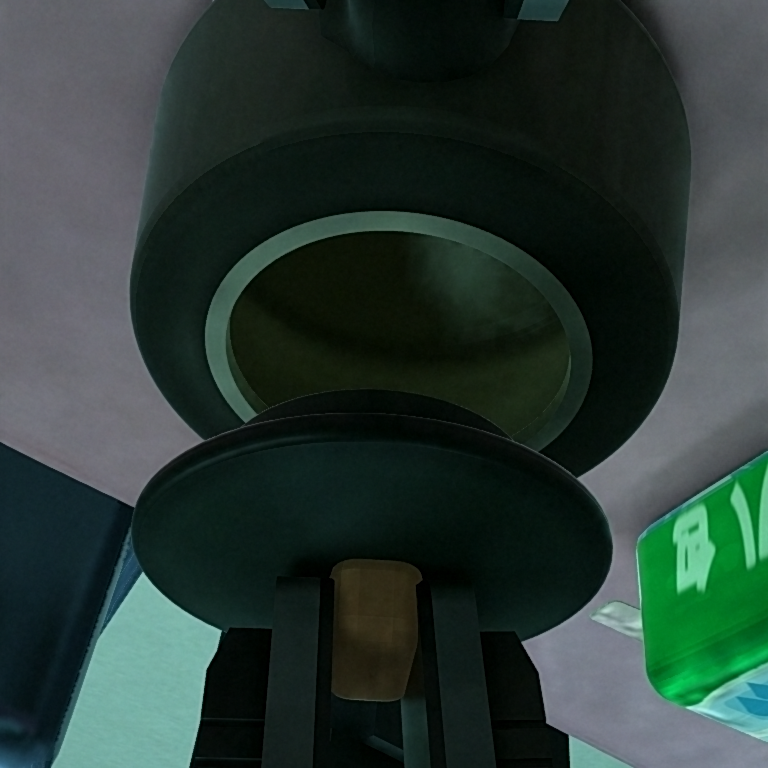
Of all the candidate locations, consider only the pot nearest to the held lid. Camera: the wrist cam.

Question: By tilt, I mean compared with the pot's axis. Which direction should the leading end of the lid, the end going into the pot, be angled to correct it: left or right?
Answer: right
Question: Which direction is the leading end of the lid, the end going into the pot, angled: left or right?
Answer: left
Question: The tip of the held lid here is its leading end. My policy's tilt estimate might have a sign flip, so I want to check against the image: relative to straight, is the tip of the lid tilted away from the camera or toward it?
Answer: The tip is tilted toward the camera.
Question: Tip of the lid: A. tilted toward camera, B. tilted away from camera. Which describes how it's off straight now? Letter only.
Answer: A
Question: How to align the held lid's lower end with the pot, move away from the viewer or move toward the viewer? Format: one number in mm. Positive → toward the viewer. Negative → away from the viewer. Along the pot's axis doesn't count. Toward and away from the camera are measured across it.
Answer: -2.5
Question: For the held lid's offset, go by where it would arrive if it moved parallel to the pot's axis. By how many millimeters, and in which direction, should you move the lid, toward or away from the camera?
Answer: 2.5 mm away from the camera
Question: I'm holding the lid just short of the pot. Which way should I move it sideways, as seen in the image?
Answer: Right.
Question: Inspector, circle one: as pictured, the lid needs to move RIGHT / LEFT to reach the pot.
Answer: Right
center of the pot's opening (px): (396, 369)
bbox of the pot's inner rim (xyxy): [226, 229, 571, 475]
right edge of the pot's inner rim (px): (567, 390)
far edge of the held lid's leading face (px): (365, 555)
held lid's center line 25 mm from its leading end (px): (366, 660)
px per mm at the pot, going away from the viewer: 4.4
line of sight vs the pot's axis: 46°
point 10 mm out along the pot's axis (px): (390, 417)
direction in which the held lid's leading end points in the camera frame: [0.04, -0.78, 0.62]
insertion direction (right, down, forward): [0.09, -0.72, 0.68]
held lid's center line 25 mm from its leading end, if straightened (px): (353, 651)
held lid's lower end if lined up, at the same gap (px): (381, 494)
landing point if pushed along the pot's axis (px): (391, 357)
